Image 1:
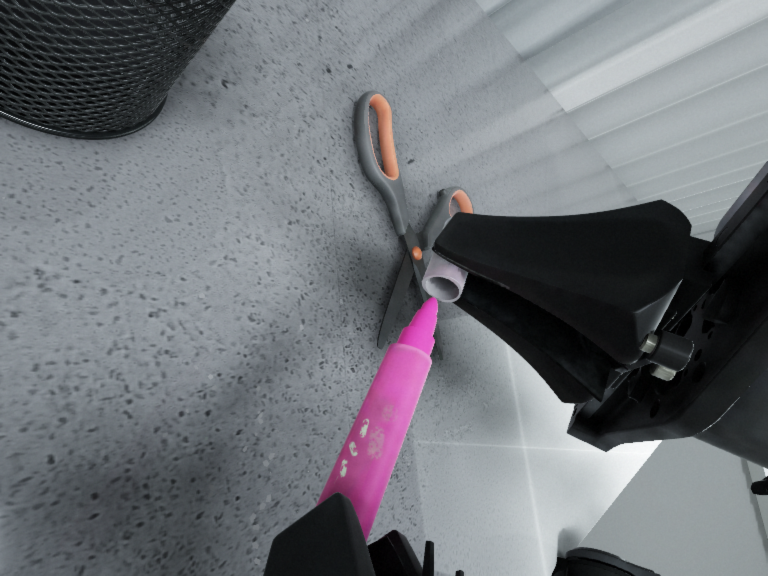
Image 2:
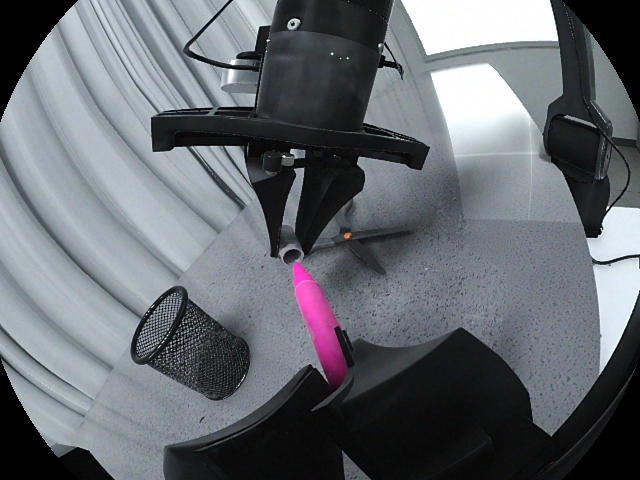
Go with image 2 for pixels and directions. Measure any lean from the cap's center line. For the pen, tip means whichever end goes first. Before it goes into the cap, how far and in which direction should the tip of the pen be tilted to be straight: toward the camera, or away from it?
2.0° away from the camera
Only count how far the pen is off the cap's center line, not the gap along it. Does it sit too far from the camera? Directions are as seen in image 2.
Yes.
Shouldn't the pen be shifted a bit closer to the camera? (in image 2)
Yes
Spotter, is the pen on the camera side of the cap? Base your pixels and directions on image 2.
No
